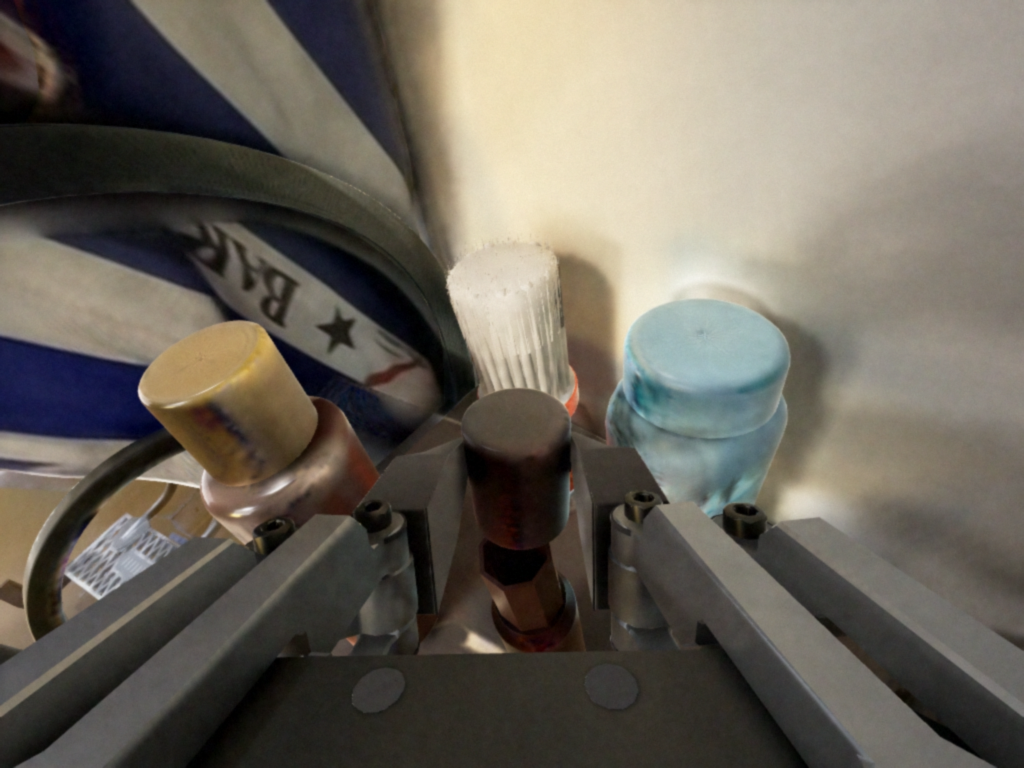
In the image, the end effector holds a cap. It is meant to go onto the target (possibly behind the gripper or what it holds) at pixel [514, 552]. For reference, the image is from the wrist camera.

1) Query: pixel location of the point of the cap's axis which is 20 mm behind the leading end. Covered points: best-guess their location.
[517, 463]

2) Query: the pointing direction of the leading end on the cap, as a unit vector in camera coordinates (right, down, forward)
[0.07, 0.82, 0.56]

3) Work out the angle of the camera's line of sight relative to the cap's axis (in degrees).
40.1

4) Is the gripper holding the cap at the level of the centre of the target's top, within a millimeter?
no

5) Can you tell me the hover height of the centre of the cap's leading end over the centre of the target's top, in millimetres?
10.0

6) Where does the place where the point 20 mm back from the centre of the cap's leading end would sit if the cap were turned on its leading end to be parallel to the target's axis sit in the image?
[510, 471]

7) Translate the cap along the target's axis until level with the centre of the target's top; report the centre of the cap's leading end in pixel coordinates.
[526, 526]

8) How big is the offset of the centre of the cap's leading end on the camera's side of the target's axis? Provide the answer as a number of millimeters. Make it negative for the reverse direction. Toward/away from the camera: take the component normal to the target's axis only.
-6.9

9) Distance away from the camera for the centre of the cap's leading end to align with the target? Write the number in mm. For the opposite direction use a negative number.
-6.9

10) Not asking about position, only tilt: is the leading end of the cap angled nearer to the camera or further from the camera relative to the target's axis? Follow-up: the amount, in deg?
6.7 degrees nearer

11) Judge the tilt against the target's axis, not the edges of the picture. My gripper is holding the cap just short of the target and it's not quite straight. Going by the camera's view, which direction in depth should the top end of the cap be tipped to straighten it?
Toward the camera
